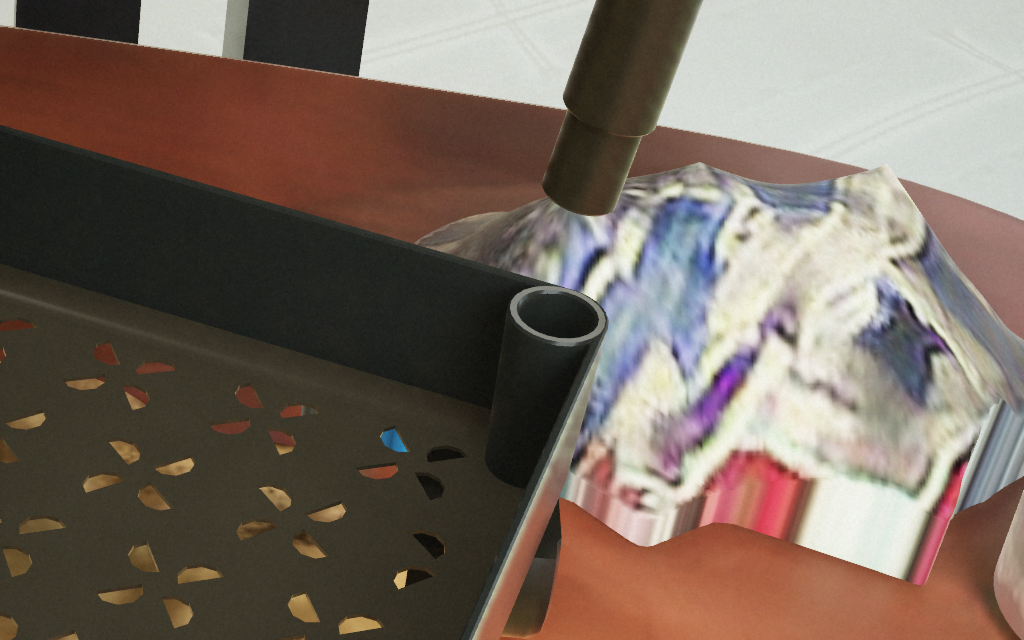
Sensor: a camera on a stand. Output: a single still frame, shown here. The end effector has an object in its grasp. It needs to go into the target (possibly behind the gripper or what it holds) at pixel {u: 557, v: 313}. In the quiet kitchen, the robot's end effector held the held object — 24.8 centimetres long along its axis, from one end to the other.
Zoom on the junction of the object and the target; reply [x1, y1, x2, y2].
[320, 0, 770, 450]
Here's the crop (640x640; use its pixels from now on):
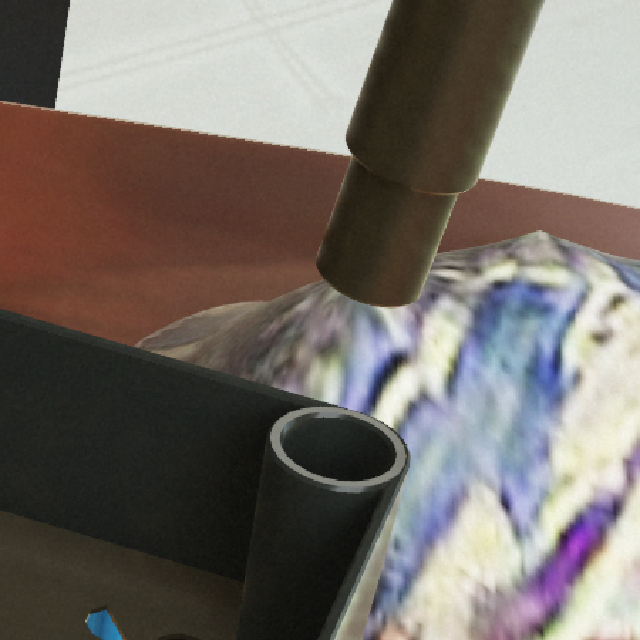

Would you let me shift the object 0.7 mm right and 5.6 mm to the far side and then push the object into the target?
Not yet. That move goes the wrong way. Tilt the object's top 7 deg left and 4 deg to the near side, pivoting on its leading end. Move the object 0.7 mm right and 5.6 mm to the near side. Then push it straight in.
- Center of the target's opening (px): (338,446)
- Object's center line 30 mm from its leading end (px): (445,65)
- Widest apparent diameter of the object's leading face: 111 px
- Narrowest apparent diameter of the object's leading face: 50 px
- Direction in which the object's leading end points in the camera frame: [-0.29, 0.81, 0.50]
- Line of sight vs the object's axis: 63 deg
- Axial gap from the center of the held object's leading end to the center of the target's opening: 21.1 mm
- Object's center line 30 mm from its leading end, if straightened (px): (412,64)
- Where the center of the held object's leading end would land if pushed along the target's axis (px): (337,420)
